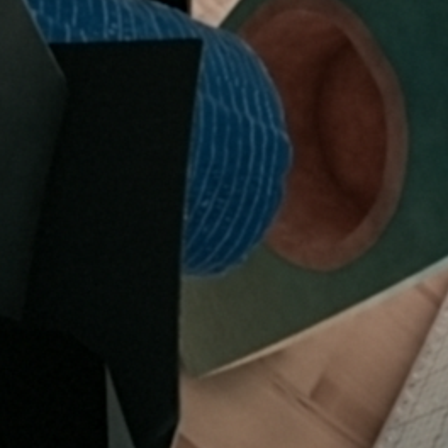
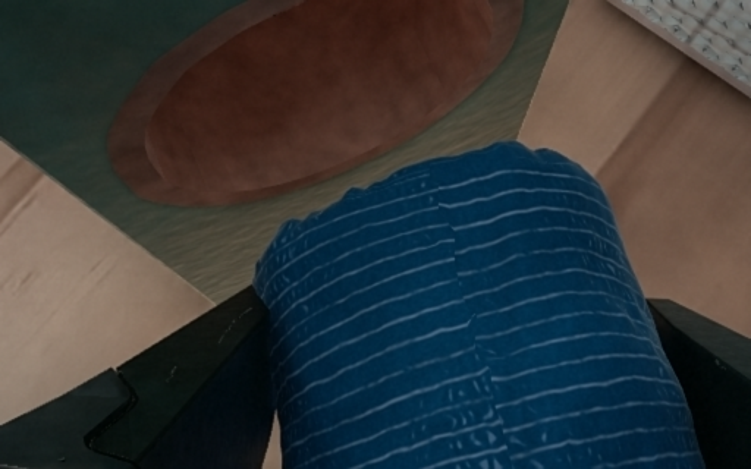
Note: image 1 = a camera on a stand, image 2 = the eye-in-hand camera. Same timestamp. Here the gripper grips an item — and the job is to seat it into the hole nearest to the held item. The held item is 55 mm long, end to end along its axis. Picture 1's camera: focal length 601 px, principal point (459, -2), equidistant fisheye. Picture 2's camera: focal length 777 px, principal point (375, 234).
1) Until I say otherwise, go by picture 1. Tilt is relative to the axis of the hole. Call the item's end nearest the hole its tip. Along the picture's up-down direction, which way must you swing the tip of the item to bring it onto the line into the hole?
Upward

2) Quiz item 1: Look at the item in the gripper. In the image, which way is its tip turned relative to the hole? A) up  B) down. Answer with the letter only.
B

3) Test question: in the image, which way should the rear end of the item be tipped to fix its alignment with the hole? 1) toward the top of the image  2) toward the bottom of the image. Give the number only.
2

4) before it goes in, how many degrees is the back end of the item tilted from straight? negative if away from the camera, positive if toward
+4°

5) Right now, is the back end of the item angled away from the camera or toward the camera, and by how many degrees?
Toward the camera, 4 degrees

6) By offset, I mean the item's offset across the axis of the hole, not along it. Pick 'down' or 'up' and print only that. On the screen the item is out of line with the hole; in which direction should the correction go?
up

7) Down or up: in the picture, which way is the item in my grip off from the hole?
down

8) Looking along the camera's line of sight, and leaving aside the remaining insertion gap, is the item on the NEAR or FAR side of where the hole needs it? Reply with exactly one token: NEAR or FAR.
NEAR
